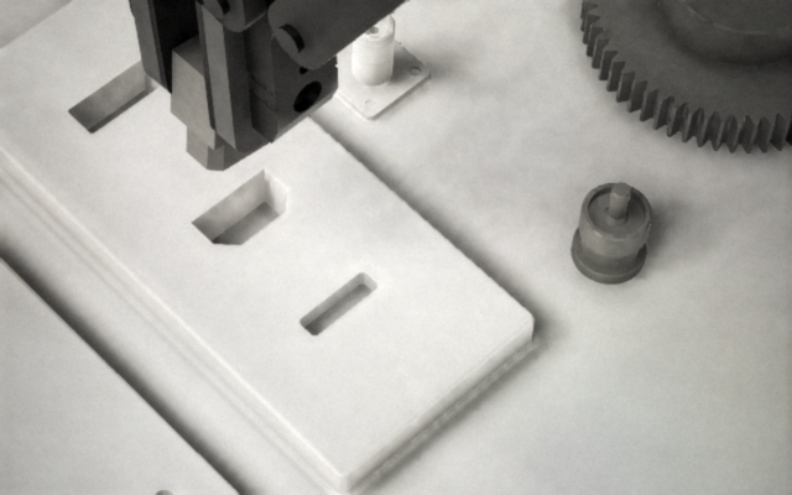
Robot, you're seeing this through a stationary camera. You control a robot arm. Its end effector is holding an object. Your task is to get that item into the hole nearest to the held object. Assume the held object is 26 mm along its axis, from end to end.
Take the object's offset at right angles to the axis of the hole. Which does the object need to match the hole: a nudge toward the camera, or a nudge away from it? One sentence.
It needs a nudge away from the camera.
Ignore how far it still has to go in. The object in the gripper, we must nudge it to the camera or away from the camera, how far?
Away from the camera, 1 mm.
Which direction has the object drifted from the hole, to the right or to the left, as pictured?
It has drifted to the left.
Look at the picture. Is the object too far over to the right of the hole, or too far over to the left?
left
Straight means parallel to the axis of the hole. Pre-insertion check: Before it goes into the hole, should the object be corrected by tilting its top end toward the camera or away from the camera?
Its top end should be tilted 7° toward the camera.
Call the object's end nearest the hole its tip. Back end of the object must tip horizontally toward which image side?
Left
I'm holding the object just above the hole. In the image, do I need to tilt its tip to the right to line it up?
Yes
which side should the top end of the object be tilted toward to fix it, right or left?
left
